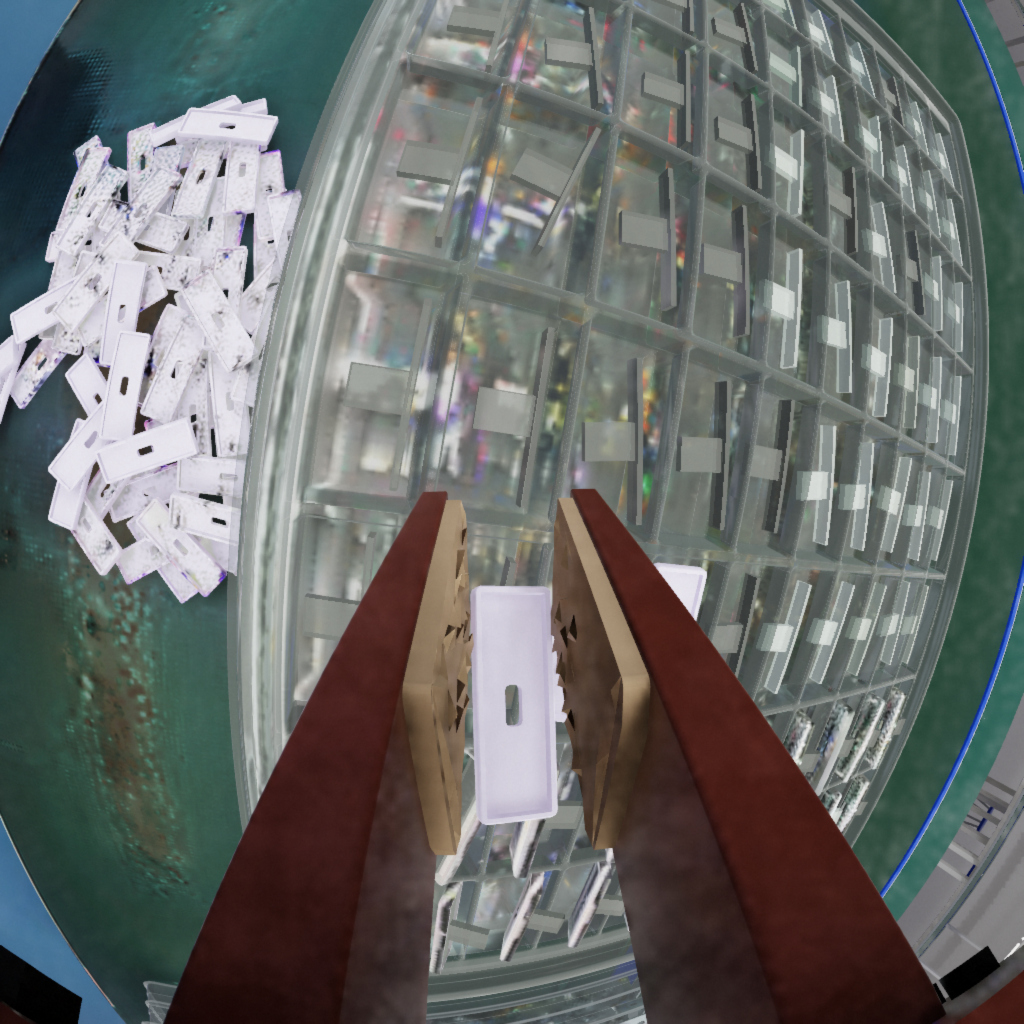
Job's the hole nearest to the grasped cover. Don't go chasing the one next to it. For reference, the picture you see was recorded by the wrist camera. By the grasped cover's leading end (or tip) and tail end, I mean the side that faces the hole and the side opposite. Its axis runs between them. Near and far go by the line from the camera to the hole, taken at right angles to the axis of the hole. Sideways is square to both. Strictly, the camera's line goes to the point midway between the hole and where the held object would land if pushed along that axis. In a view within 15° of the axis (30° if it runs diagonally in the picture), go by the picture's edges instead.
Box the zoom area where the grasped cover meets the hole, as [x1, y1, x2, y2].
[300, 420, 800, 920]
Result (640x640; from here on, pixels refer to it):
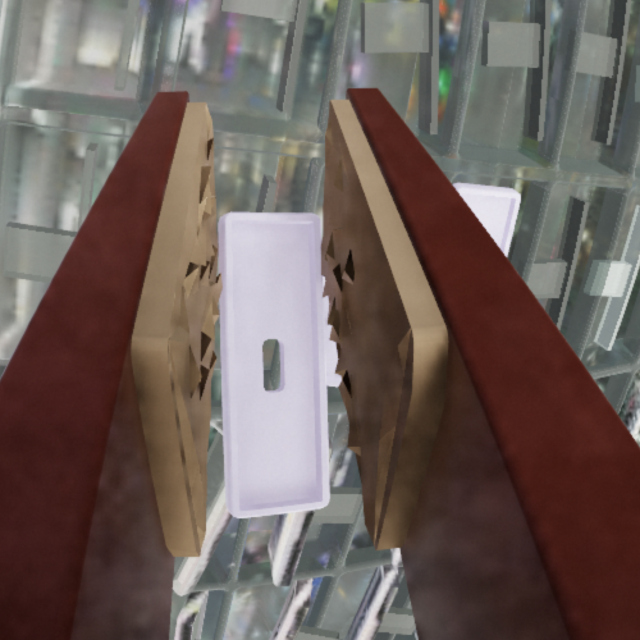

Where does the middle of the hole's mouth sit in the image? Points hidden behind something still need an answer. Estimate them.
[219, 290]

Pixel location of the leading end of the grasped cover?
[269, 364]

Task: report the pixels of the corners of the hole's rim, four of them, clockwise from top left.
[165, 141], [313, 158], [265, 407], [133, 408]

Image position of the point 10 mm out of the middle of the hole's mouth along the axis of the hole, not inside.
[238, 321]

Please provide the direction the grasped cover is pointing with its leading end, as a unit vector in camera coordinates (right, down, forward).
[-0.29, 0.28, 0.91]

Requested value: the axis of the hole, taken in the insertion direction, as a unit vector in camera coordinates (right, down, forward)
[-0.31, -0.16, 0.94]

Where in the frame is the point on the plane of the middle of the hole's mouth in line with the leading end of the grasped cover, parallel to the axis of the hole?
[228, 299]

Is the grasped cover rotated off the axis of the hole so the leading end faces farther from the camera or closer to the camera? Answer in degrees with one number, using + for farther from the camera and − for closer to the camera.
23

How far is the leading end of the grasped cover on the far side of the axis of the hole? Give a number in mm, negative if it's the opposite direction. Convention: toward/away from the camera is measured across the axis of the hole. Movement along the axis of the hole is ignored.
2

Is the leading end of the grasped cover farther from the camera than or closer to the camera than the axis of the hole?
farther

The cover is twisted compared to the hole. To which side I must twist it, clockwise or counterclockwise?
Clockwise

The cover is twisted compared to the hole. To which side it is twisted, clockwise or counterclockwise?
Counterclockwise
